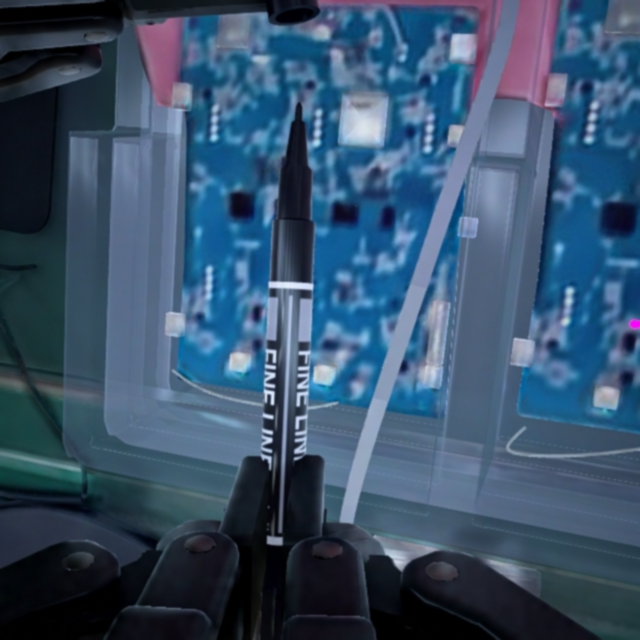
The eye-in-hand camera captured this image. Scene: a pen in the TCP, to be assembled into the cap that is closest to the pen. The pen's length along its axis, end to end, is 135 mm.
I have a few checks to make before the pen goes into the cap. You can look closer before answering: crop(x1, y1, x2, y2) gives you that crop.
crop(150, 0, 480, 330)
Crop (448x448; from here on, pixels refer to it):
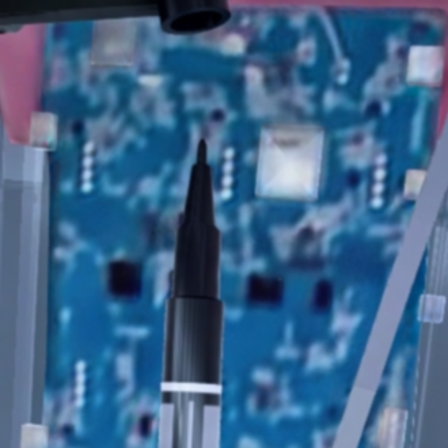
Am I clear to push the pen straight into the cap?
Not yet. Swing the pen's rear end 12 degrees to the right and 4 degrees away from the viewer, pivoting on its leading end. Shift the pen 1.9 mm to the right and 8.7 mm toward the viewer. Then slide it straight in.
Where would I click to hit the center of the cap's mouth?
(195, 20)
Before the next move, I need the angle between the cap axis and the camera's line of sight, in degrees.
71
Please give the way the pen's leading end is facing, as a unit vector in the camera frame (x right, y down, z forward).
[0.05, -1.00, -0.02]
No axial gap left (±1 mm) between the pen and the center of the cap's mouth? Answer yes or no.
No
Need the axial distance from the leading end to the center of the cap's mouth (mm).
15.7
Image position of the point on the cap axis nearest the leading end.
(212, 124)
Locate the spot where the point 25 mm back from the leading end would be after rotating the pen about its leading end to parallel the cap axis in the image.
(227, 291)
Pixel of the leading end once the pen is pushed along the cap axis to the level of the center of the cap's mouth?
(186, 41)
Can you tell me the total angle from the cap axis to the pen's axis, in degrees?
13
